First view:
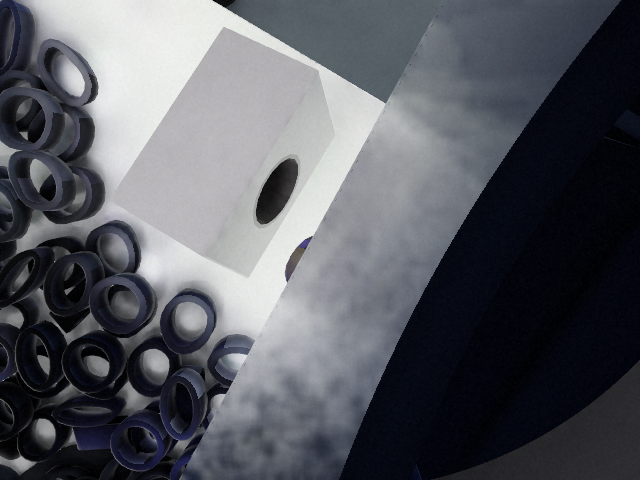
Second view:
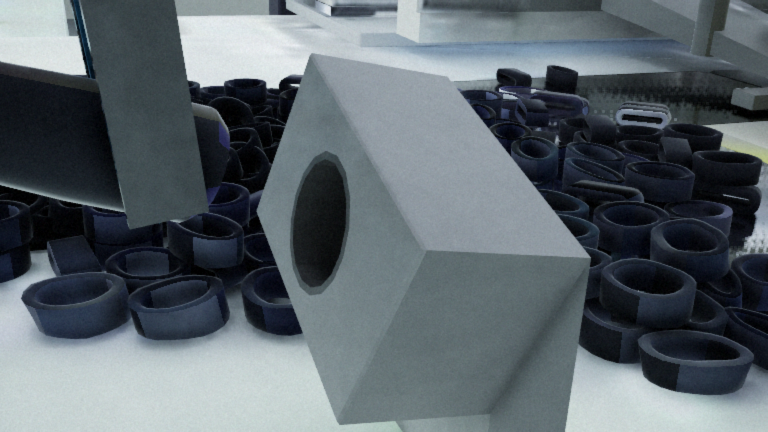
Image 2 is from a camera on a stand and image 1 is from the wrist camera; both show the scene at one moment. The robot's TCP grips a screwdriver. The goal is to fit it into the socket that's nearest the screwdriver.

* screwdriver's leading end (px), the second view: (213, 167)
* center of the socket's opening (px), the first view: (277, 192)
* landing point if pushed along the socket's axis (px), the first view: (253, 230)
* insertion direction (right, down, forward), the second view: [0.87, 0.06, 0.49]

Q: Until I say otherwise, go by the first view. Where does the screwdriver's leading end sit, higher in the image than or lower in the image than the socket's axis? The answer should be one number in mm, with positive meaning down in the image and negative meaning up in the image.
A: 17.5

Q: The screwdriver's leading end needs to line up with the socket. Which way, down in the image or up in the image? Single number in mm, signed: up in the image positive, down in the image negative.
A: 17.5
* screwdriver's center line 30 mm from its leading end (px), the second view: (83, 138)
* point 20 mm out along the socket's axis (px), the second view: (236, 218)

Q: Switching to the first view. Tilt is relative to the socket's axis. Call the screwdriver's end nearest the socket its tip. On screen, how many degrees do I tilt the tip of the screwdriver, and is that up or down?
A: 2°, down

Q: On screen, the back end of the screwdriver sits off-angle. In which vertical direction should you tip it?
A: Up
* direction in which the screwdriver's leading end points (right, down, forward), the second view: [0.84, 0.18, 0.52]
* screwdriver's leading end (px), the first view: (301, 258)
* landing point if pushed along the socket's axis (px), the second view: (298, 175)

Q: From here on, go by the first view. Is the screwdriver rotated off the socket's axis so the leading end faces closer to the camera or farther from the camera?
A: farther

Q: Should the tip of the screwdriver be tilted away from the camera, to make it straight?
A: No
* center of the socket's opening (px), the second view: (317, 223)

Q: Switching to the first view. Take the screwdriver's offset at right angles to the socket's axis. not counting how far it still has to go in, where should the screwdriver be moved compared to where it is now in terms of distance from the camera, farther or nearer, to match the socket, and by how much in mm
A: farther, 3.2 mm

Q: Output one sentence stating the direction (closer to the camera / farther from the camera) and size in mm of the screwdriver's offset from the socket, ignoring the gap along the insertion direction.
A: The screwdriver is 3.2 mm closer to the camera.
